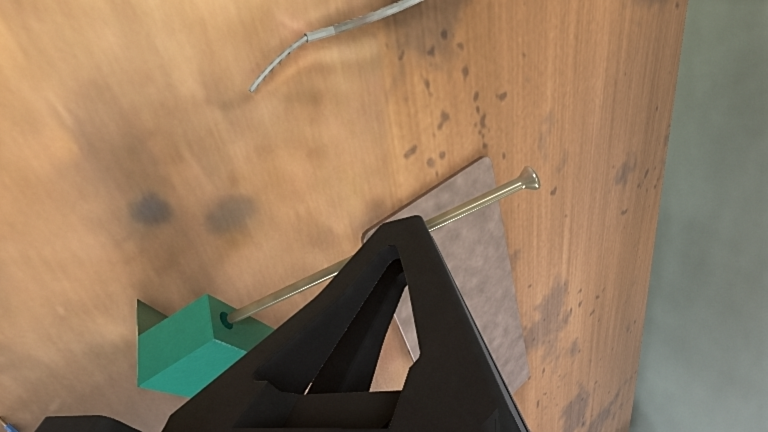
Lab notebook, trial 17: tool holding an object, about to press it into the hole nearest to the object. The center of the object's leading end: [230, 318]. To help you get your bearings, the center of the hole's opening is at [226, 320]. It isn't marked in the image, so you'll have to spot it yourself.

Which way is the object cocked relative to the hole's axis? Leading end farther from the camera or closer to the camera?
farther
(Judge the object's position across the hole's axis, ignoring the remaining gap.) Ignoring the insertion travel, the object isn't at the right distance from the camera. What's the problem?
It's too far from the camera.
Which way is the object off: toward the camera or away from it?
Away from the camera, 1.9 mm.
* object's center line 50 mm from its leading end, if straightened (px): [349, 244]
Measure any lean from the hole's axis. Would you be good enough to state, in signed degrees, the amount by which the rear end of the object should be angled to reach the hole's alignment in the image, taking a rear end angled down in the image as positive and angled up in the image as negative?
-6°
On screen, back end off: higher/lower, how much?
Lower, 6°
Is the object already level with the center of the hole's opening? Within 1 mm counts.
yes
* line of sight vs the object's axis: 54 deg
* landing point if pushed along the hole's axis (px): [229, 319]
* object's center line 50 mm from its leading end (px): [352, 261]
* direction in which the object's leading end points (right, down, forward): [-0.89, 0.43, 0.17]
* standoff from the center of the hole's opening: 0.5 mm
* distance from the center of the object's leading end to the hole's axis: 1.9 mm
